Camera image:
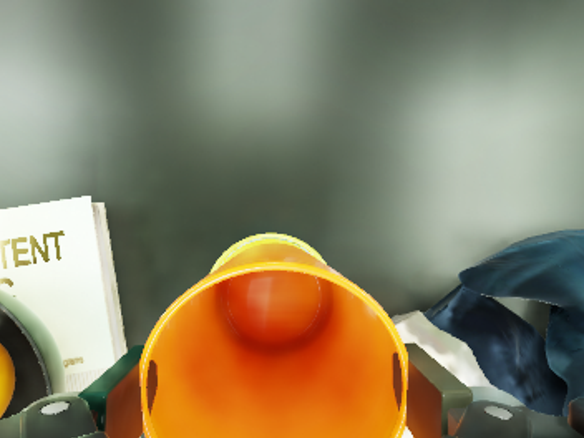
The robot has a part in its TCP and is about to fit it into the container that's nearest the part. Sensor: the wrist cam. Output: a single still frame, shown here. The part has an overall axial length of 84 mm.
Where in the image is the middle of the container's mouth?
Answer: x=270, y=299
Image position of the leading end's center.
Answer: x=273, y=297
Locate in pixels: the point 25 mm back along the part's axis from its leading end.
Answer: x=274, y=317
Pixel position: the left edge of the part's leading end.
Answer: x=220, y=298
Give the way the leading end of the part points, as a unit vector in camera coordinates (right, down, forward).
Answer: [-0.02, -0.16, 0.99]
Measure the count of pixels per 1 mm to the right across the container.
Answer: 1.7
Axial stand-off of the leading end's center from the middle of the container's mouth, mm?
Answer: Unclear when looking along the axis: roughly 30 to 55 mm. A look from the side would help.
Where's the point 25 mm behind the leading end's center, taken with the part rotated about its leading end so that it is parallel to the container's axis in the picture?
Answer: x=274, y=307
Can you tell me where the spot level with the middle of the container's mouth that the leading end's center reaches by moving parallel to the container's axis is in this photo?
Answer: x=272, y=287
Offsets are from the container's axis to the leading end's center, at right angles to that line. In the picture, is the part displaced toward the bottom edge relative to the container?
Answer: No
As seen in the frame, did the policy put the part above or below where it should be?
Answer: Above
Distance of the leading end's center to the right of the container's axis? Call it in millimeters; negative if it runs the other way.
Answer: +1
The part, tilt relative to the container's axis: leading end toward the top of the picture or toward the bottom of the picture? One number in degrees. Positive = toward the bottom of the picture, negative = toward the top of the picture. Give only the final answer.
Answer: -10.2
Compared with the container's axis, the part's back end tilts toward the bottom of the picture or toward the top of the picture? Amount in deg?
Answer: 10.2° down
